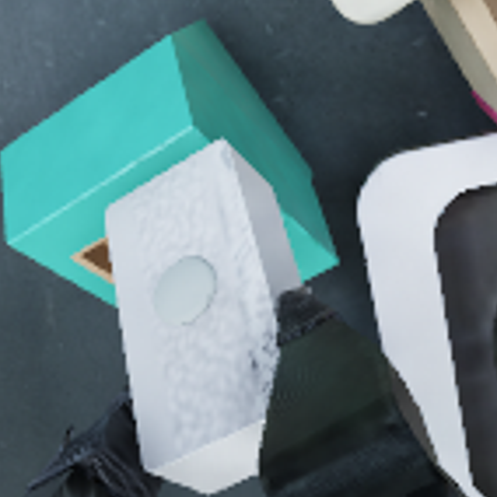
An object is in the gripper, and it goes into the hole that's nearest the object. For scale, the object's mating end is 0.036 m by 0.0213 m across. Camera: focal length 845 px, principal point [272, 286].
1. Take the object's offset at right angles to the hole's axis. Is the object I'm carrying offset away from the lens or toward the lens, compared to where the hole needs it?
It's offset toward the lens.
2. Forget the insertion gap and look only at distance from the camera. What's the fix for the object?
Move it away from the camera.
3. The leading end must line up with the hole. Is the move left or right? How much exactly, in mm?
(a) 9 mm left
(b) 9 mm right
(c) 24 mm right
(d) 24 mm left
a
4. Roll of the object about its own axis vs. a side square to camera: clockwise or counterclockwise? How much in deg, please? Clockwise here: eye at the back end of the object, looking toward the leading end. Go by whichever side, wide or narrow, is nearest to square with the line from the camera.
counterclockwise, 26 degrees
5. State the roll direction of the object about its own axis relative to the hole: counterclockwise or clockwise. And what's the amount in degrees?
clockwise, 1 degree
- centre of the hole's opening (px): [161, 241]
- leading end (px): [188, 194]
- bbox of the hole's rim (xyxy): [79, 186, 240, 289]
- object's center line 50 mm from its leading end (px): [227, 368]
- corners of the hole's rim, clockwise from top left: [79, 255], [193, 186], [240, 226], [133, 289]
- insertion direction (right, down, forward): [-0.23, -0.80, 0.56]
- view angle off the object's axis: 49 degrees
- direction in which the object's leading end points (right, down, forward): [-0.22, -0.81, 0.55]
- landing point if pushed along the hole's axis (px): [187, 189]
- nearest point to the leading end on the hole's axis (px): [162, 245]
